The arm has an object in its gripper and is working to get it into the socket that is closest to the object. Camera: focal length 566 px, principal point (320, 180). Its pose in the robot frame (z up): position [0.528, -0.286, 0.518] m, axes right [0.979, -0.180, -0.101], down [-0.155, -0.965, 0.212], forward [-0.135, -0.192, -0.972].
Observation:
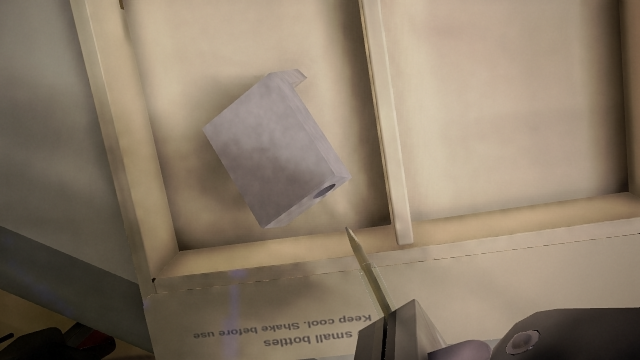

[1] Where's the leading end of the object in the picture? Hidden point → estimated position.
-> (348, 228)

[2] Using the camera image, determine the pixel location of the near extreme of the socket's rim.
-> (322, 189)

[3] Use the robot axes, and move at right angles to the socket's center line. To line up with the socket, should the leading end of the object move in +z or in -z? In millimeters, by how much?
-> 0.0 mm

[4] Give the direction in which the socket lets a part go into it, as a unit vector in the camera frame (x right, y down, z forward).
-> [-0.52, -0.82, 0.23]

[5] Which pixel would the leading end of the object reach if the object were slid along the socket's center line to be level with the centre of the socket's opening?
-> (324, 191)

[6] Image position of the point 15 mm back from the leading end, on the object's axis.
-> (369, 273)

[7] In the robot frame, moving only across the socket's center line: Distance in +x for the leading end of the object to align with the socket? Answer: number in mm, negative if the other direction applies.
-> 0.0

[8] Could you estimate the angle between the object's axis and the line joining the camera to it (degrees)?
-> 56

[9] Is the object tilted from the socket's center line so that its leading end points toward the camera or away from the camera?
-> away

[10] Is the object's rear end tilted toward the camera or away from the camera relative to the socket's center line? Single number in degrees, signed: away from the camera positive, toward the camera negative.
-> -27

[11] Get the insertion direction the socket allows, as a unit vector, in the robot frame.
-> [-0.42, 0.84, -0.34]

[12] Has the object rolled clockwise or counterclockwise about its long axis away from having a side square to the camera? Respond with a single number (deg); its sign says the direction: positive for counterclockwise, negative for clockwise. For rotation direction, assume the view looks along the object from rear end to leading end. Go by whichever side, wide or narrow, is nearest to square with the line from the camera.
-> 18

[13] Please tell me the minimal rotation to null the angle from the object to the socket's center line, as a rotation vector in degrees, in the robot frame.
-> [25, 12, 0]

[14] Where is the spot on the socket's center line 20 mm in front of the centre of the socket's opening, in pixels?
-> (364, 253)

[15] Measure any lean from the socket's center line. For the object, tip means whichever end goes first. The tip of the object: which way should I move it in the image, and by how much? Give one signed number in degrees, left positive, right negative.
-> 6°

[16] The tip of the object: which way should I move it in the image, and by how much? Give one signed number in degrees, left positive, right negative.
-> 6°

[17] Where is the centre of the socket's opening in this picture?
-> (324, 191)

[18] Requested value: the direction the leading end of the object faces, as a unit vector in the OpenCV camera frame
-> [-0.33, -0.70, 0.64]

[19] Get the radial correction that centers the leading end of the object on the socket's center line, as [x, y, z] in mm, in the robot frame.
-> [0.0, 0.0, 0.0]
